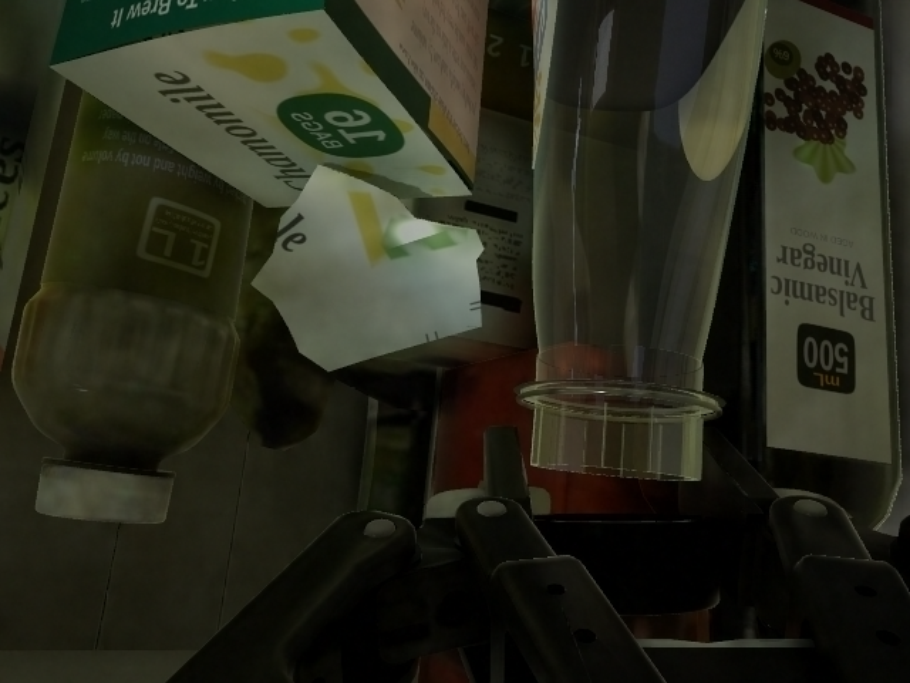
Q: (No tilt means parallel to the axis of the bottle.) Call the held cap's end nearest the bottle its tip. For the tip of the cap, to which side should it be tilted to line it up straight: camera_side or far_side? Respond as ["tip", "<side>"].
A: ["tip", "far_side"]

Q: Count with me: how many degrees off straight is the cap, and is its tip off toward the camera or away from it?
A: 2 degrees, toward the camera.

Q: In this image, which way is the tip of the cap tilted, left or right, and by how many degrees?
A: Left, 5 degrees

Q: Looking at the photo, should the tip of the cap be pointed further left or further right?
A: It should be pointed further right.
